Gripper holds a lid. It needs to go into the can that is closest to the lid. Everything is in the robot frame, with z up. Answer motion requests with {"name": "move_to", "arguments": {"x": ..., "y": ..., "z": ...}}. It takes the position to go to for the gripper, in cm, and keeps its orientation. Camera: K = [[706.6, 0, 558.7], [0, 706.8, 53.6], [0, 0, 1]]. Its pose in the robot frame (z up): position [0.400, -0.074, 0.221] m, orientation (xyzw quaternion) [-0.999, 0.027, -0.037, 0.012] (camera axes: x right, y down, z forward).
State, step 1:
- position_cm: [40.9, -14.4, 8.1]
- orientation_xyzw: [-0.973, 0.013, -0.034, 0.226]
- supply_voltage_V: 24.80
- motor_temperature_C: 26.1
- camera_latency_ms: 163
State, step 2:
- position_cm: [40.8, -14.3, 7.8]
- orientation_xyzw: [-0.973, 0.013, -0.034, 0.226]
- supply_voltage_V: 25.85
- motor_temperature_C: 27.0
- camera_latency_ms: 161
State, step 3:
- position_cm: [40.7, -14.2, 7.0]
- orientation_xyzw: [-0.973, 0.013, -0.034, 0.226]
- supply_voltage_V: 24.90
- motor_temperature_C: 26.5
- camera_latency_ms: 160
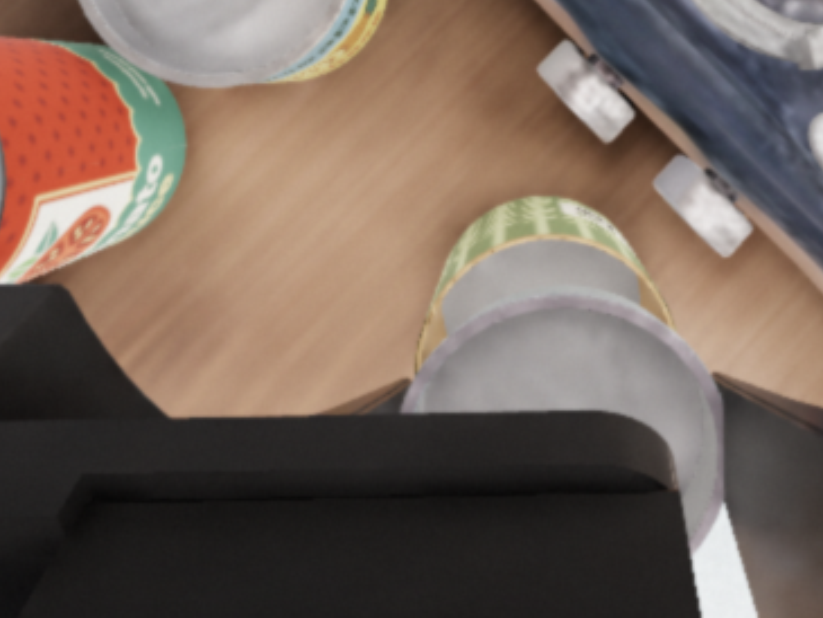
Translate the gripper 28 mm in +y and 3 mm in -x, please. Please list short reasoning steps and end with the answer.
Now at [40.7, -14.2, 7.0]
Move by [-0.3, 2.8, 0.0]
x: 40.7 - 0.3 = 40.4
y: -14.2 + 2.8 = -11.4
z: 7.0 + 0.0 = 7.0
Final answer: {"name": "move_to", "arguments": {"x": 40.4, "y": -11.4, "z": 7.0}}
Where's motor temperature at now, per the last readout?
26.5 C
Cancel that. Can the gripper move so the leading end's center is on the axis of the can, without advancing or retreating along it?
{"name": "move_to", "arguments": {"x": 40.6, "y": -14.0, "z": 7.0}}
